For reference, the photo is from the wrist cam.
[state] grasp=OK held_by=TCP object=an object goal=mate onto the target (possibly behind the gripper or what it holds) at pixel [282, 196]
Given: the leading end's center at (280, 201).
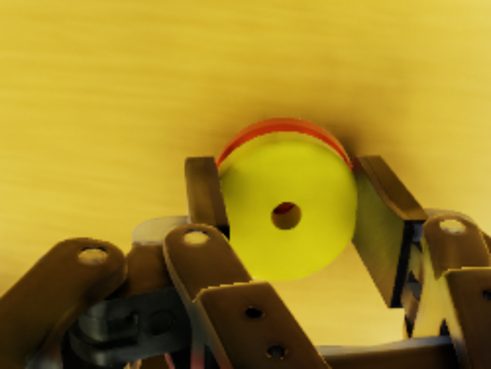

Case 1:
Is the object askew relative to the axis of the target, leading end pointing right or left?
left
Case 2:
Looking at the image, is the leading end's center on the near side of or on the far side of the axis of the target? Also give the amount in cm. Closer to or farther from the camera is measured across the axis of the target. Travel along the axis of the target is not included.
0.01 cm to the near side
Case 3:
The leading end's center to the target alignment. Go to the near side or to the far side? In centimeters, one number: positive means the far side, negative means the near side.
0.01
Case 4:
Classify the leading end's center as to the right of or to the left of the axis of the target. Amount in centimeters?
0.06 cm left
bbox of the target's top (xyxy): [209, 127, 354, 259]
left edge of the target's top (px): (209, 196)
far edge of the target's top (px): (282, 259)
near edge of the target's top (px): (282, 126)
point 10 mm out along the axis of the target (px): (282, 212)
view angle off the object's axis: 26°
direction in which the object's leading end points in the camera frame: [-0.02, -0.22, 0.98]
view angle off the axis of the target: 24°
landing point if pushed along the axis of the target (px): (280, 195)
